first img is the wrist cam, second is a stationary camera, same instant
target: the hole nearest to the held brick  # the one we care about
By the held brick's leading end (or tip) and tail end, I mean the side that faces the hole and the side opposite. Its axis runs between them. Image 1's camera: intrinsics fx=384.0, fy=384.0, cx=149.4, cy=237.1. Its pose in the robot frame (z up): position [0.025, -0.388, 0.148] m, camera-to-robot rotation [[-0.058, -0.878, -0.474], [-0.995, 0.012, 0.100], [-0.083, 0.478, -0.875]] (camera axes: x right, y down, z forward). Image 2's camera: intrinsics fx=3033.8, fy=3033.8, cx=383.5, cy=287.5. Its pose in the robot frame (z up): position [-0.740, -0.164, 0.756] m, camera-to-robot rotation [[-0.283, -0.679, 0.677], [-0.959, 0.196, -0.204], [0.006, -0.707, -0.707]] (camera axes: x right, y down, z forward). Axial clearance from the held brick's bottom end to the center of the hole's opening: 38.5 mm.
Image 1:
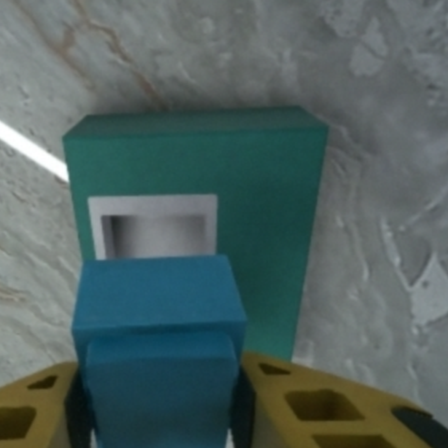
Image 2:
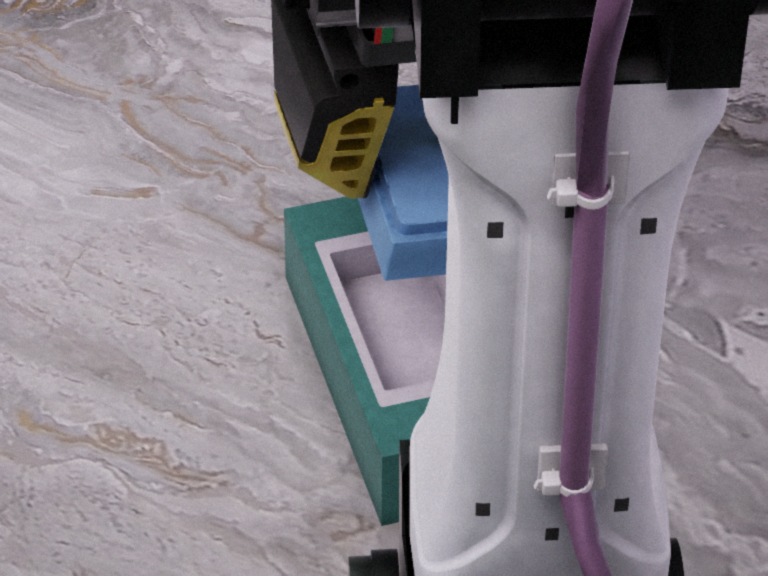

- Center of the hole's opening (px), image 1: [157, 296]
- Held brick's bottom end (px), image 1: [157, 350]
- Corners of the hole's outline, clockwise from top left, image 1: [100, 215], [206, 213], [204, 363], [119, 361]
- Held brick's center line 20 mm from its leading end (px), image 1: [161, 424]
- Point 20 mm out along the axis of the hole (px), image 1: [153, 334]
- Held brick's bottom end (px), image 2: [406, 201]
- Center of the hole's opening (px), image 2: [406, 310]
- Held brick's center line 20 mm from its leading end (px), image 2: [415, 161]
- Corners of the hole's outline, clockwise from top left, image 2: [329, 253], [426, 233], [486, 369], [384, 391]
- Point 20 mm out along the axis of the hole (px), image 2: [406, 267]
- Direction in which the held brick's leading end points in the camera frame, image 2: [-0.14, 0.63, 0.76]
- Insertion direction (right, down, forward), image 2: [-0.01, 0.71, 0.71]
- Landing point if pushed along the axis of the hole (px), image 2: [405, 285]
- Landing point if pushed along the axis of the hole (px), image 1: [164, 270]
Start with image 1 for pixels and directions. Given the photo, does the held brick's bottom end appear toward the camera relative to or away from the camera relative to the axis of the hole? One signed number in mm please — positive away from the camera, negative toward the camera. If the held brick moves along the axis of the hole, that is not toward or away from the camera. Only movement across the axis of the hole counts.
-11.8
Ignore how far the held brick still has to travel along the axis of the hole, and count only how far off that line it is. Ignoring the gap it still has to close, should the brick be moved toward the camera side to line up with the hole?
No
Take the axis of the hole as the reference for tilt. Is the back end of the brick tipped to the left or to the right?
right
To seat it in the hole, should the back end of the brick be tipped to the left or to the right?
left
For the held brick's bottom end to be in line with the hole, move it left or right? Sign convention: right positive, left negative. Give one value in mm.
-1.7
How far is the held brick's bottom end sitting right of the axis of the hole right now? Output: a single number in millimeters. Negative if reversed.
1.7
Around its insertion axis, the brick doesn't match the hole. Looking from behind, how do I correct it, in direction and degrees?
Counter-clockwise by 1.8°
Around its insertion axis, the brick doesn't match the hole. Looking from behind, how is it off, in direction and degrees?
Clockwise by 1.8°
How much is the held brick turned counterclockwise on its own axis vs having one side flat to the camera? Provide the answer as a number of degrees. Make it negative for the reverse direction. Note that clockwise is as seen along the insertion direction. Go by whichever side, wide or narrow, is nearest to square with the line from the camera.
-1.1
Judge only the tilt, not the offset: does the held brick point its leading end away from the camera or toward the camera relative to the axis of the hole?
Toward
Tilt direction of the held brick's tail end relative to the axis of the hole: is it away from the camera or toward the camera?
Away
